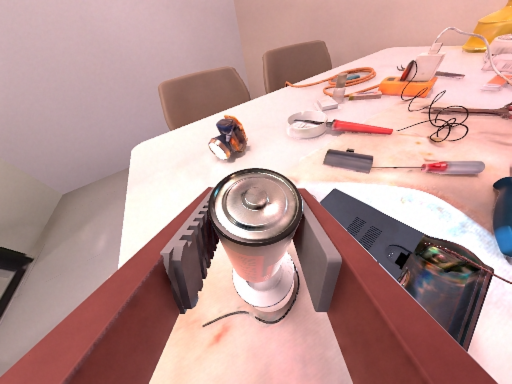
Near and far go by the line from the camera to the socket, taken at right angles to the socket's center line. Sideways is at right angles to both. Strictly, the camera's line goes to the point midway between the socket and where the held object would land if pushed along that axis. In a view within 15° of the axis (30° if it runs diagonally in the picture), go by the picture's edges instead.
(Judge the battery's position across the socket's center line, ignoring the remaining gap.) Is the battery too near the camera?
Yes
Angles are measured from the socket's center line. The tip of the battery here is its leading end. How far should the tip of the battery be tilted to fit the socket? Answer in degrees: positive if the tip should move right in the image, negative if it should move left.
+7°
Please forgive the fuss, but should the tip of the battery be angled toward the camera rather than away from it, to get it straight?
Yes
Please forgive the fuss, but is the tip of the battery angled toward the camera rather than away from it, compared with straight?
No
